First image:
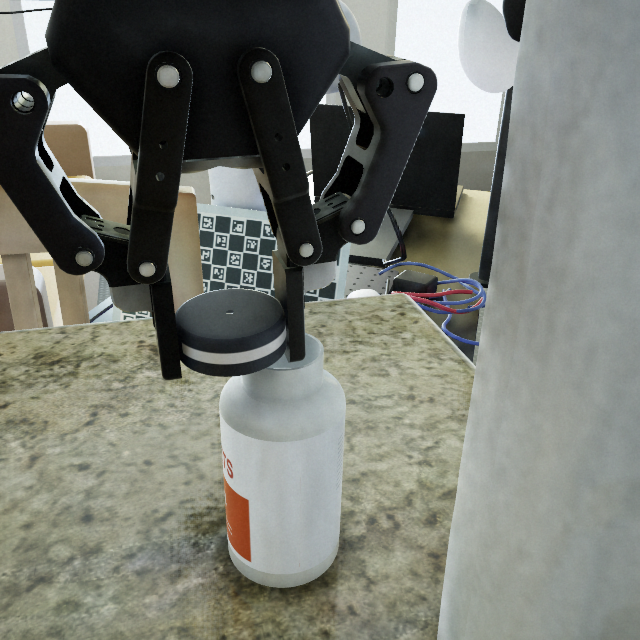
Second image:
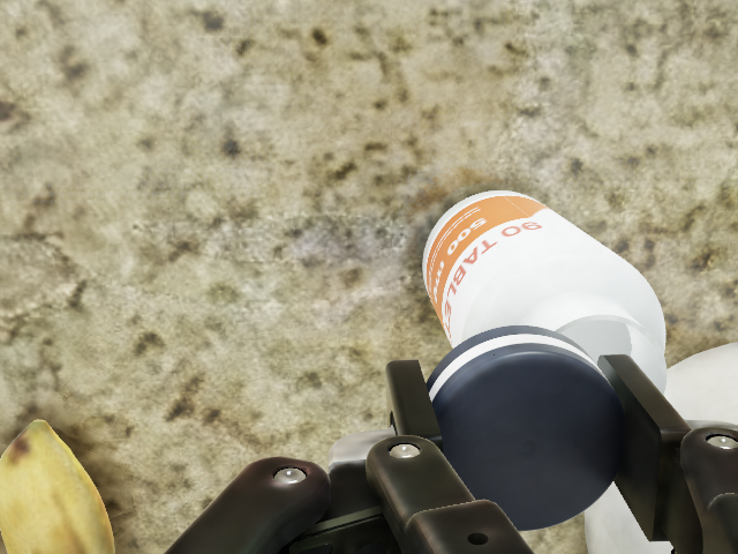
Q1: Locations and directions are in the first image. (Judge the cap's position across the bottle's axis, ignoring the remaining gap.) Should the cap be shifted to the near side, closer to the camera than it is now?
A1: No
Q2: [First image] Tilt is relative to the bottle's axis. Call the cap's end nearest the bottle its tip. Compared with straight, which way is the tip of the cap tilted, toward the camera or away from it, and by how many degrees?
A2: Away from the camera, 2°
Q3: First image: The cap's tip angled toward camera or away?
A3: away
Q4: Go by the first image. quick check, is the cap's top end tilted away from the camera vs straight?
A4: no
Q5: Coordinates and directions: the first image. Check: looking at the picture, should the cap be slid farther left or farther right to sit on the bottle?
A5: Farther right
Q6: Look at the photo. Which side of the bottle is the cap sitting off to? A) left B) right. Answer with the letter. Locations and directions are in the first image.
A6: A
